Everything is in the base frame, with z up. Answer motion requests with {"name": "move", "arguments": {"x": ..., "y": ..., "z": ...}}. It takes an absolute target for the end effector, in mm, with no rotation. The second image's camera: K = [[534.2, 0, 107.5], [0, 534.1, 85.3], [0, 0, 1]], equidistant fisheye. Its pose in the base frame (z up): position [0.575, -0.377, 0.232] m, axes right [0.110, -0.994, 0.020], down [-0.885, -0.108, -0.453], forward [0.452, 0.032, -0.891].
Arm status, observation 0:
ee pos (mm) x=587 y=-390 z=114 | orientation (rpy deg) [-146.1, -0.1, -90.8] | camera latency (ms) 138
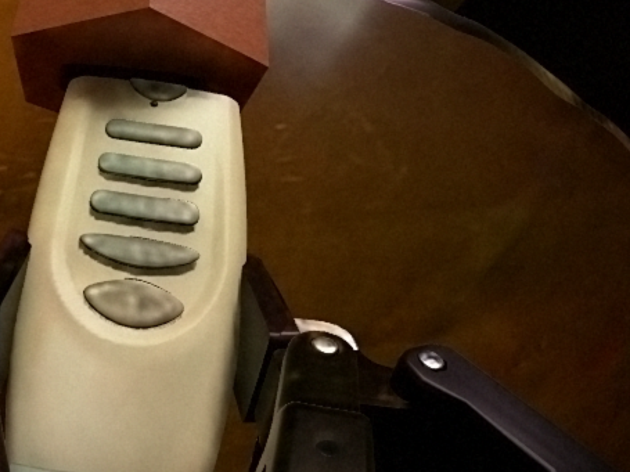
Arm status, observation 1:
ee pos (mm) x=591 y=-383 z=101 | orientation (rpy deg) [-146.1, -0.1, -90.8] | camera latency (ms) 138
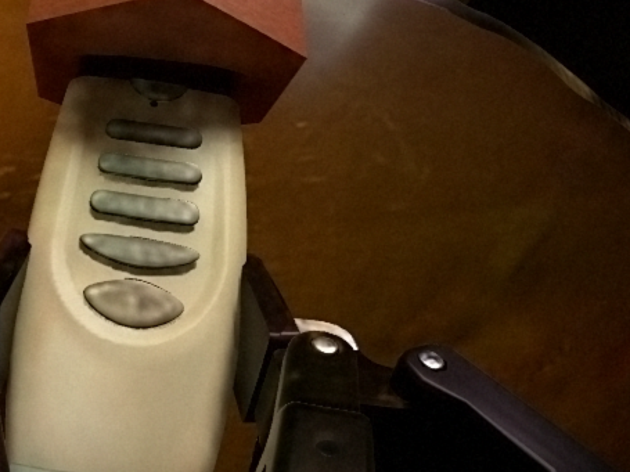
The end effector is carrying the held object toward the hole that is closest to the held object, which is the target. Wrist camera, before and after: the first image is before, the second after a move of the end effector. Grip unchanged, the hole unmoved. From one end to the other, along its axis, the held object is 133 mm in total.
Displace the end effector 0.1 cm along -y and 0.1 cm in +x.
{"name": "move", "arguments": {"x": 592, "y": -384, "z": 101}}
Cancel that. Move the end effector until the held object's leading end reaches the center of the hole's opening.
{"name": "move", "arguments": {"x": 598, "y": -384, "z": 103}}
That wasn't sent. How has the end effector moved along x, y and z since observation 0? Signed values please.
x=4 y=7 z=-13
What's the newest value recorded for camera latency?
138 ms
